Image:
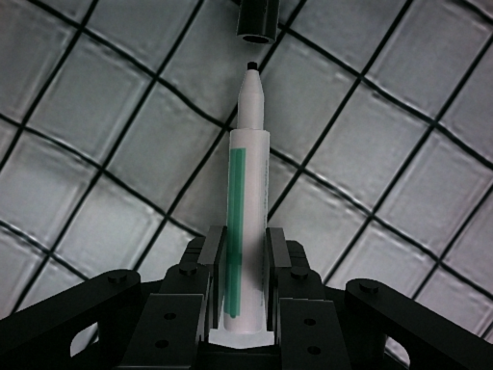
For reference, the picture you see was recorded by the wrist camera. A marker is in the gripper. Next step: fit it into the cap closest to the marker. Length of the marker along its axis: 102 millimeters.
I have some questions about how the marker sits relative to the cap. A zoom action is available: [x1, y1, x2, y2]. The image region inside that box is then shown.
[190, 20, 320, 150]
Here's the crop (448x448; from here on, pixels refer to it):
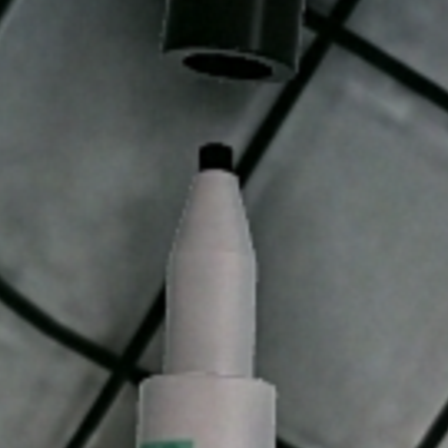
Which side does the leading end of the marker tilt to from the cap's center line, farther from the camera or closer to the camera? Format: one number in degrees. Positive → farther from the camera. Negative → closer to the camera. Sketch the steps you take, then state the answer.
If it were straight, the marker would be seen about 80° from end-on
It's seen about 70° from end-on
Its tail end leans 80 - 70 = 10° closer to the camera, so its leading end points farther from the camera
So: 10
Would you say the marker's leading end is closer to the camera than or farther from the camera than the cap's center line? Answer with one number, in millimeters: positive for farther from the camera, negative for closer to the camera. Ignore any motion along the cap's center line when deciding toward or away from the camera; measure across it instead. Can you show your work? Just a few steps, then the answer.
Leading end at (216, 149), cap at (228, 67)
Gap along the axis ≈ 9.6 mm
Pushed straight in, it lands at (227, 62)
Its miss has a component of 4.1 px closer to the camera
Scale that way ≈ 2.13 px/mm
Offset = 4.1 / 2.13 = 1.9 mm
So: -1.9
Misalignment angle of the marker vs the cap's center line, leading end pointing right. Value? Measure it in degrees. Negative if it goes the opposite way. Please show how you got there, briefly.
Leading end at (216, 149)
30 mm back along its center line: (207, 411)
If it were straight, that would be at (183, 413)
The difference has a component of 22.5 px right
At about 8.75 px/mm, that's 22.5 / 8.75 = 2.6 mm
Its tail end leans asin(2.6 / 30) = 5° that way, so its leading end points left
So: -5
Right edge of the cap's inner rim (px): (272, 72)
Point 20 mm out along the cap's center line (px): (206, 244)
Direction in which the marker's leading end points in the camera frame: [0.04, -1.00, 0.06]
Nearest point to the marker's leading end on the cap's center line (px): (217, 152)
